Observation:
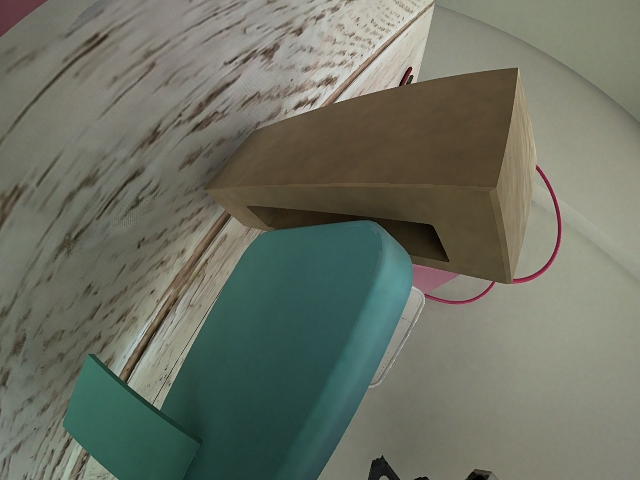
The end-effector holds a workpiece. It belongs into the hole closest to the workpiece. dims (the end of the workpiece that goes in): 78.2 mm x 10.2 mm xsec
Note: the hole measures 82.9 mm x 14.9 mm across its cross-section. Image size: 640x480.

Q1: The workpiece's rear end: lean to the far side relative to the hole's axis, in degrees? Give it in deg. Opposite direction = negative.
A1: -1

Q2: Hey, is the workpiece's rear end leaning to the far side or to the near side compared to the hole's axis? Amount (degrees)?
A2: near side, 1°

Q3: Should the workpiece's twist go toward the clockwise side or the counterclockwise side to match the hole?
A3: clockwise

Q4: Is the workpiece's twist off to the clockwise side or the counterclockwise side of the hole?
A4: counterclockwise

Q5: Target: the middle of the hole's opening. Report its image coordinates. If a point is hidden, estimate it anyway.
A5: (318, 225)

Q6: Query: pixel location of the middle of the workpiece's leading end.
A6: (313, 235)

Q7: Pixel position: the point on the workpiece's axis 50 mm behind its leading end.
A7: (234, 383)

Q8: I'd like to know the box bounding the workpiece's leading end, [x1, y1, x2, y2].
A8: [261, 216, 405, 244]

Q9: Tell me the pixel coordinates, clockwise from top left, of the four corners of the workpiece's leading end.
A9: (261, 231), (378, 216), (405, 242), (280, 244)

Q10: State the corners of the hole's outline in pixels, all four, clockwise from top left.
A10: (244, 204), (432, 223), (450, 263), (267, 226)

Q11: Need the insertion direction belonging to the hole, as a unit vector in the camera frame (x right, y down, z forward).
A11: [0.52, -0.80, 0.30]

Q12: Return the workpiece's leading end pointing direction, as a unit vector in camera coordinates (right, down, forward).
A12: [0.44, -0.84, 0.32]

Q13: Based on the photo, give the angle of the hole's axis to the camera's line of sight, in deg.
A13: 70°

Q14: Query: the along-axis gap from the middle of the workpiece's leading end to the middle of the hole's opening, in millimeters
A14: 3.9 mm

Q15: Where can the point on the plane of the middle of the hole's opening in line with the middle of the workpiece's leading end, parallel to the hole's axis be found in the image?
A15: (320, 225)
